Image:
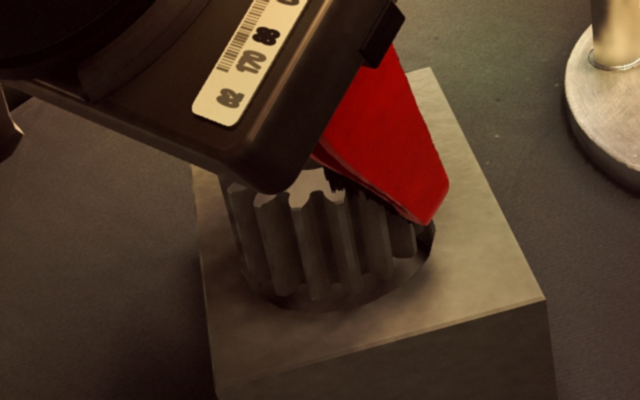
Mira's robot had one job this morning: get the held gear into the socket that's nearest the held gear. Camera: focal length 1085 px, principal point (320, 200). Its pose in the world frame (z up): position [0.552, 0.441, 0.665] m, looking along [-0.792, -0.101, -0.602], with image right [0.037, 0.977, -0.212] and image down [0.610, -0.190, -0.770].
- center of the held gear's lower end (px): (331, 238)
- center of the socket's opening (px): (336, 242)
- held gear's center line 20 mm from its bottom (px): (316, 168)
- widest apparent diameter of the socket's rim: 198 px
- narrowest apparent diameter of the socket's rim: 126 px
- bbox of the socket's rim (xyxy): [242, 180, 435, 312]
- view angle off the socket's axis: 51°
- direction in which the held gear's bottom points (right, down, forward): [0.16, 0.79, 0.59]
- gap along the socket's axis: 3.8 mm
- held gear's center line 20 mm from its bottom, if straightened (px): (312, 170)
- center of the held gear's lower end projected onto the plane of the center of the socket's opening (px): (334, 250)
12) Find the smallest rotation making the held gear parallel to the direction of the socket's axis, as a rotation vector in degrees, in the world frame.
[3, 1, 0]
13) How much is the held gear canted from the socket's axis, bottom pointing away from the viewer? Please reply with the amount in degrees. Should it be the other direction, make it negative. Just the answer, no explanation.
-1
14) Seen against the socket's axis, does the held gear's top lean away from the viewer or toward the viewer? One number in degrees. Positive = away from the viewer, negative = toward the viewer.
+1
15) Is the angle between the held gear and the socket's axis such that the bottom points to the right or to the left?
left
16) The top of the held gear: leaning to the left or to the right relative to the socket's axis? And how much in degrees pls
right, 3°
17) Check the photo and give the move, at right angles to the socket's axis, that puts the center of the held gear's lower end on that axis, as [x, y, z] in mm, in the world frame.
[-2.9, 0.7, 0.0]
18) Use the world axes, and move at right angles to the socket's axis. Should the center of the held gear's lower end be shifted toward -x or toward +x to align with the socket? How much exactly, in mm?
-x, 2.9 mm
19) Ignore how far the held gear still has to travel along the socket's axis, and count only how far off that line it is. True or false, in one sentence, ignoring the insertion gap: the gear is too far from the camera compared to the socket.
False, it is not too far from the camera.
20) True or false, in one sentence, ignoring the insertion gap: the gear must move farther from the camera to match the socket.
True, it must move farther from the camera.
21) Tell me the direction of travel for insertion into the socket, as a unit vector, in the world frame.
[0.00, 0.00, -1.00]
